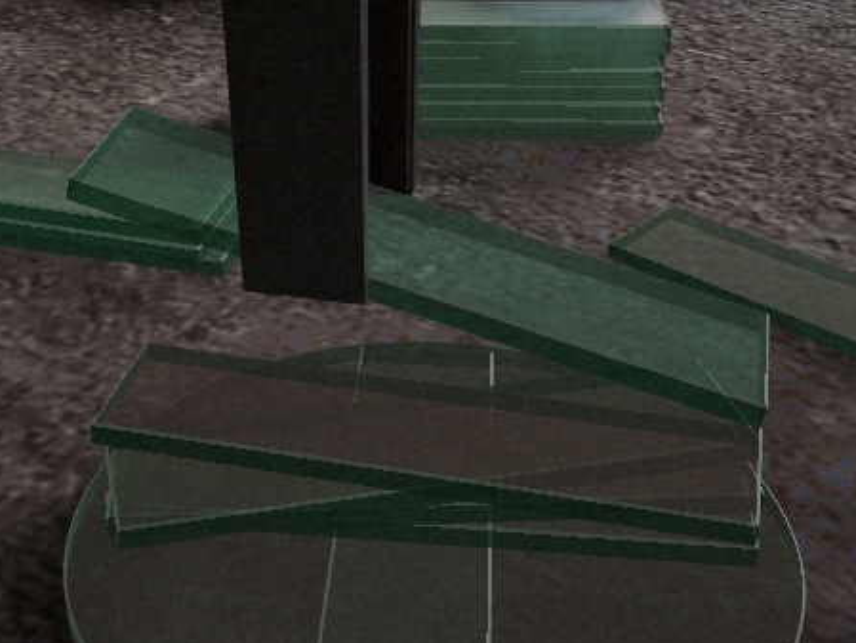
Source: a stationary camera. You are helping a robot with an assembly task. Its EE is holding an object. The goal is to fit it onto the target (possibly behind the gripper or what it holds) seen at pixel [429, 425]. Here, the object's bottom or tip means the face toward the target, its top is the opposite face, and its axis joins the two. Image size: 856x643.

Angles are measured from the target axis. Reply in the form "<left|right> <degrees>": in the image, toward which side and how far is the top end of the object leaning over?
right 13.0
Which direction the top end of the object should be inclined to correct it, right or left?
It should be inclined to the left.
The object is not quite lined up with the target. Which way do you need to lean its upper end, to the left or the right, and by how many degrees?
To the left, 13.0°
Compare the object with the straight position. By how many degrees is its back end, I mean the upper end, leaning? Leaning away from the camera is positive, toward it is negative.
-3.4°
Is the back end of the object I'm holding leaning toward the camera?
Yes.
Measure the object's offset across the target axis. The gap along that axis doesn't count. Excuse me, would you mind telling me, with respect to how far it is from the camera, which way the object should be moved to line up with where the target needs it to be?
Nearer the camera
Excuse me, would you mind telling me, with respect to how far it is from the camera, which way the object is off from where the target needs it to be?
Too far from the camera
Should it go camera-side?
Yes.
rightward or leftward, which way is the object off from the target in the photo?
leftward
